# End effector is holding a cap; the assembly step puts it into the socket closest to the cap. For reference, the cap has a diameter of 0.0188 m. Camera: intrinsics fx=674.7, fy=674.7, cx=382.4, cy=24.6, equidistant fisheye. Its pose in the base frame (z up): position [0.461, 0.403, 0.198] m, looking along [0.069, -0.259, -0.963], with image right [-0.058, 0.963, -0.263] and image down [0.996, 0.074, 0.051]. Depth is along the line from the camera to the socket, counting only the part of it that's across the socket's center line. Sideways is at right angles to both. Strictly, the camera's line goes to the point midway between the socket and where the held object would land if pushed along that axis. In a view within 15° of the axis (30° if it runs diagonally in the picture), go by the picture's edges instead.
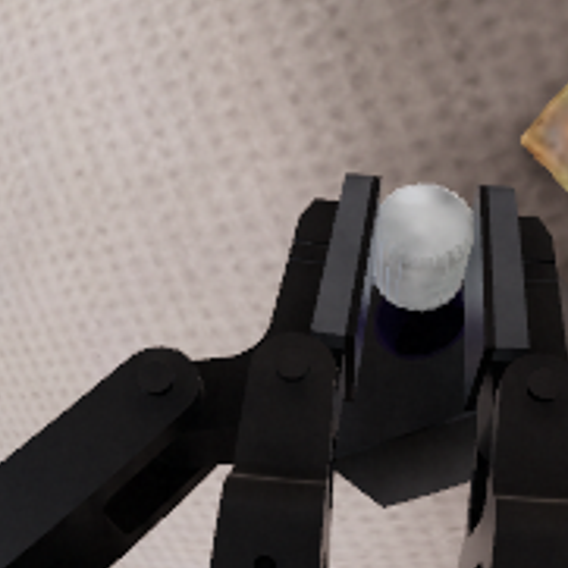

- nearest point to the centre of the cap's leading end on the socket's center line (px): [412, 299]
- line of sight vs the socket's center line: 36°

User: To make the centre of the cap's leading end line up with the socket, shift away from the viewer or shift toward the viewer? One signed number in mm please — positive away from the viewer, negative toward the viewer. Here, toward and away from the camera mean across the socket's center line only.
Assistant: -5.7

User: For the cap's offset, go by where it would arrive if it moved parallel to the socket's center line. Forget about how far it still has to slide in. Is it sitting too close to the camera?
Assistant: No

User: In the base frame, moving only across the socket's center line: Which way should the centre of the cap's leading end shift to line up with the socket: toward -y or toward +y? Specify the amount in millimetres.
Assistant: +y, 0.5 mm
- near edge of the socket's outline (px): [440, 348]

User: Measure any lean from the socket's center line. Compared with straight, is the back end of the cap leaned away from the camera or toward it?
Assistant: Toward the camera

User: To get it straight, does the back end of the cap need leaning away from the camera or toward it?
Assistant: Away from the camera

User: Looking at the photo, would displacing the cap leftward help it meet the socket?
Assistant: Yes

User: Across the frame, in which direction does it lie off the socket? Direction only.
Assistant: right
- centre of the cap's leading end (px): [418, 272]

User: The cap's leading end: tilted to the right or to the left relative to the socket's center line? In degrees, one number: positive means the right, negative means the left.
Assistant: -16

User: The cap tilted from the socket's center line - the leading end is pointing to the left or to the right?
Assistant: left

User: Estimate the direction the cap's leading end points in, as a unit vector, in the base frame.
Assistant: [0.80, -0.14, -0.58]

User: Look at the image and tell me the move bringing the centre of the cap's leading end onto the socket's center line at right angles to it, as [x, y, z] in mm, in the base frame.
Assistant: [3.7, 0.5, 5.7]
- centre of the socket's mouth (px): [421, 314]
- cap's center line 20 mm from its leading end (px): [425, 221]
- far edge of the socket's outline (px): [404, 283]
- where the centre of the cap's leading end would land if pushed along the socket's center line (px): [426, 288]
